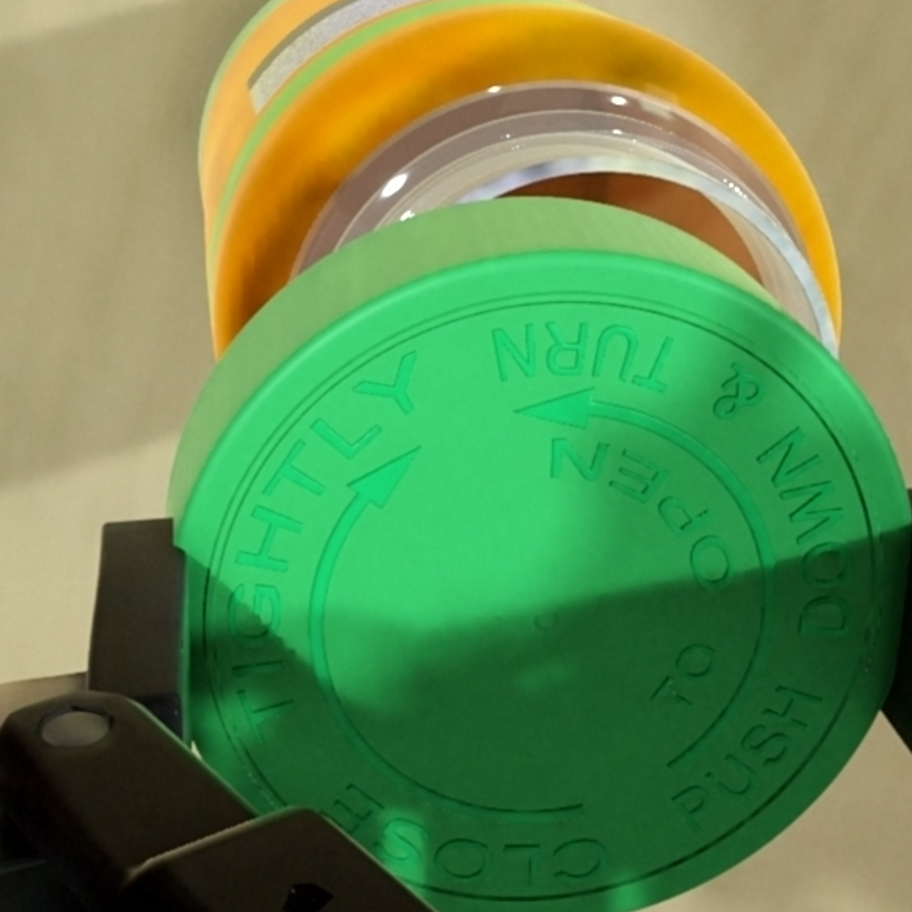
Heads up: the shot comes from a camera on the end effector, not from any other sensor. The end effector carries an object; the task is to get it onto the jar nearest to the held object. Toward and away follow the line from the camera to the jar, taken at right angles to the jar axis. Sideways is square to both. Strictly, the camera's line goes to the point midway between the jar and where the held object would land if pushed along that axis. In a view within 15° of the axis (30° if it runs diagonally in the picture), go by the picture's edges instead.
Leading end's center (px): (509, 532)
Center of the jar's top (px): (590, 410)
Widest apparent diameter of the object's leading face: 690 px
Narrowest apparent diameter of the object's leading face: 616 px
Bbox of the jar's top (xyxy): [337, 157, 843, 639]
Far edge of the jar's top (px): (701, 610)
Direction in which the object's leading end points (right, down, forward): [-0.06, -0.33, 0.94]
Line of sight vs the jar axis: 22.9°
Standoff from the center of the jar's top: 33.7 mm
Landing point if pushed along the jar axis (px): (460, 423)
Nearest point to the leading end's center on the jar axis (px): (664, 516)

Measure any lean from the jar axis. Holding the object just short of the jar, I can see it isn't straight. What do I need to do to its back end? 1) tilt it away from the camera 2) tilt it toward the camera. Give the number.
2

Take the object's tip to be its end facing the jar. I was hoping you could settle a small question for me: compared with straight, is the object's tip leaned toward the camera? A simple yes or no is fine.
Yes
